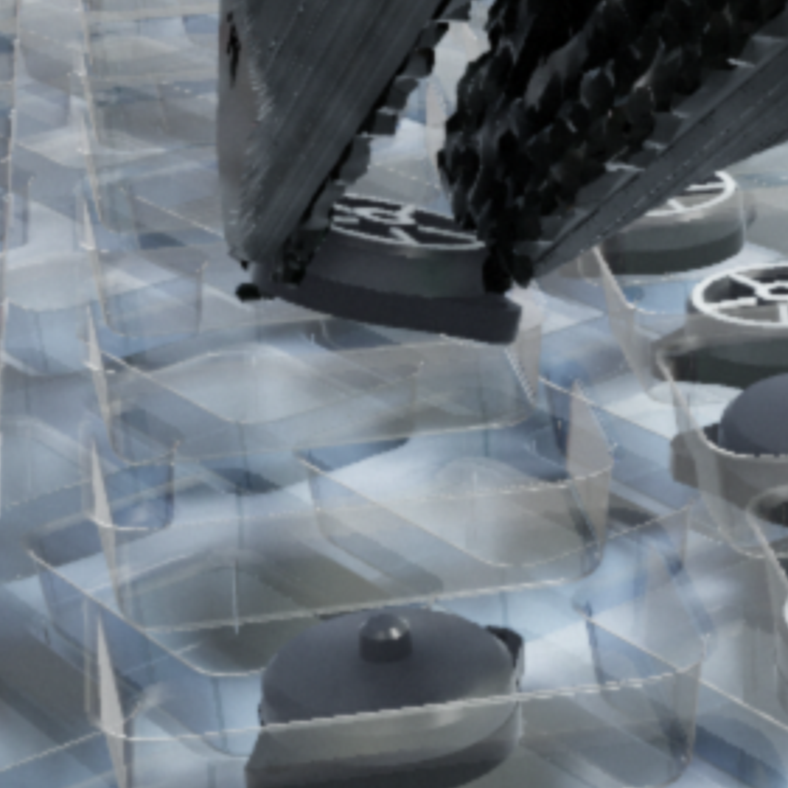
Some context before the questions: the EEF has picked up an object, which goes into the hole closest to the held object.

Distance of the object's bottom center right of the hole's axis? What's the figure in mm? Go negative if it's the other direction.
+2.8
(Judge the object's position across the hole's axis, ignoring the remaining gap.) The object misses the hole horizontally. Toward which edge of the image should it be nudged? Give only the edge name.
left
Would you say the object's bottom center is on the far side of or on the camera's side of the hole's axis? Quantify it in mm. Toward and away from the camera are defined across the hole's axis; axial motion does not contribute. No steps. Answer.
4.2 mm to the camera's side
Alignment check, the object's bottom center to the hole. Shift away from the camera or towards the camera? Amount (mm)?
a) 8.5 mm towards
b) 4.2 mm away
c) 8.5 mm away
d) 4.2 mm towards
b
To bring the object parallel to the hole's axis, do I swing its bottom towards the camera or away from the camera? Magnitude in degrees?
7.4° away
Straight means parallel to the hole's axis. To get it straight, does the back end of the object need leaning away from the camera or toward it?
Toward the camera
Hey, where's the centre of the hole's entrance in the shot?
x=345, y=435
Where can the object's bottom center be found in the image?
x=369, y=296
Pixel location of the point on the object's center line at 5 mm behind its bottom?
x=380, y=236
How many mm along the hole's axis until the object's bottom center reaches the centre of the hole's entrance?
13.6 mm
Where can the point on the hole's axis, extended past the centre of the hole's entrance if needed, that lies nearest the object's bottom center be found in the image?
x=332, y=281
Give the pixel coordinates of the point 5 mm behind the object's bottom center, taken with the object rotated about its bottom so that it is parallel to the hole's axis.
x=364, y=237
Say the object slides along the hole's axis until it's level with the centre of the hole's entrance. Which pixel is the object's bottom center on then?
x=380, y=452
